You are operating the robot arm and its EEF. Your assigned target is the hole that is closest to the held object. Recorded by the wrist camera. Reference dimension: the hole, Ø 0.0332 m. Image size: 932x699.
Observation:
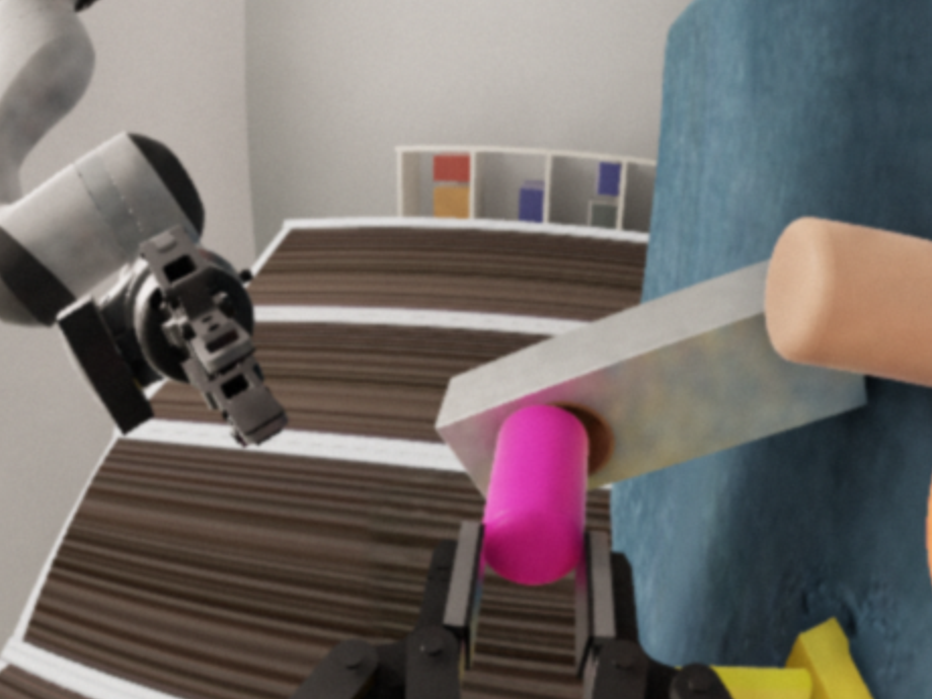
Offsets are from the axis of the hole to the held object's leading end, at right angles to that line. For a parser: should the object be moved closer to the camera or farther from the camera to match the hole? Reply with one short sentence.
It should be moved farther from the camera.

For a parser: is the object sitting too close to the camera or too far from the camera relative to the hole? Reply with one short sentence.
It is too close to the camera.

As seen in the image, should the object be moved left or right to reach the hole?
Right

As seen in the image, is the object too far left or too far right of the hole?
Too far left

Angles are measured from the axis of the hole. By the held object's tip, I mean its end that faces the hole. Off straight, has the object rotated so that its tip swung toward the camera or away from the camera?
Away from the camera
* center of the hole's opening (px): (563, 444)
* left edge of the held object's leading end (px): (497, 440)
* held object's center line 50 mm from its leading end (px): (534, 543)
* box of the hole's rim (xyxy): [517, 405, 609, 478]
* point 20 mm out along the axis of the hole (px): (561, 482)
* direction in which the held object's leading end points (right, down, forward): [0.13, -0.61, 0.78]
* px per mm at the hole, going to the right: 2.8
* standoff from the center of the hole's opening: 2 mm
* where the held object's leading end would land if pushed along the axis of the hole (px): (543, 439)
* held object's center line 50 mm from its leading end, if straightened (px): (531, 551)
